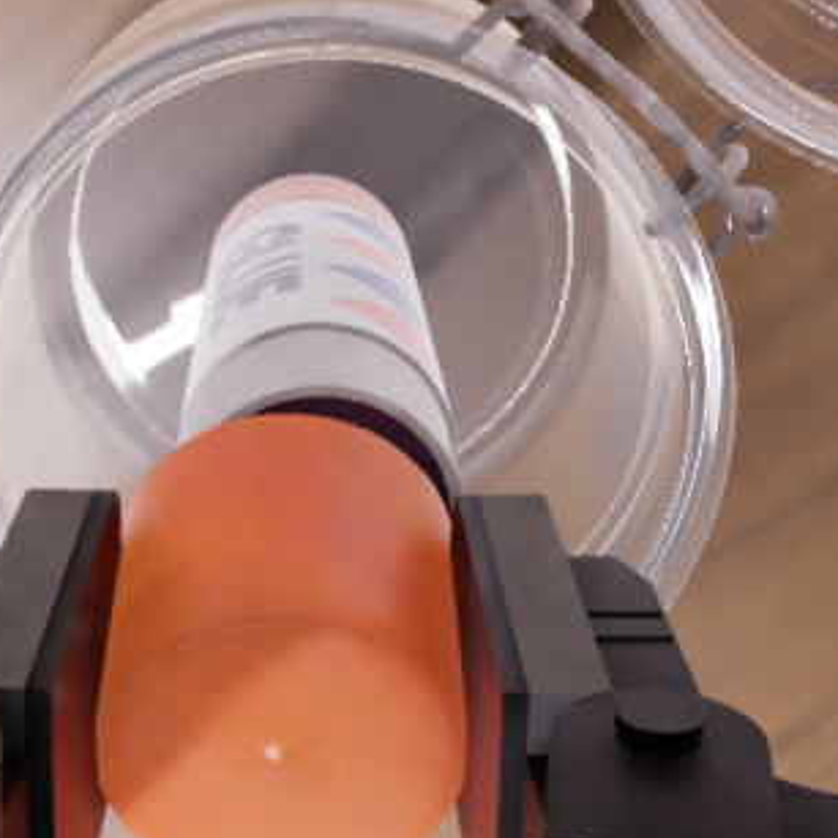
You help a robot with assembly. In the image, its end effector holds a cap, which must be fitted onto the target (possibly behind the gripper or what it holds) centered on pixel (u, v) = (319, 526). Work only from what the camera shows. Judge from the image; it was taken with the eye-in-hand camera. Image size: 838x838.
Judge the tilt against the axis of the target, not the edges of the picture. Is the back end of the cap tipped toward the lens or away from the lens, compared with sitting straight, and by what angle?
Away from the lens, 15°
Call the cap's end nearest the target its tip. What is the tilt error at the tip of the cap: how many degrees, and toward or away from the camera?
15° toward the camera
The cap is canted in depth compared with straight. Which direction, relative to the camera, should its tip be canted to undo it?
Away from the camera
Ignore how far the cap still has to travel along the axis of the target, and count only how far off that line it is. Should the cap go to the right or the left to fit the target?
It should go to the right.
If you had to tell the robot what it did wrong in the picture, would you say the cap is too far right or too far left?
I'd say it's too far left.
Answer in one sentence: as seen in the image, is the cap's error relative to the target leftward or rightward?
Its error is leftward.
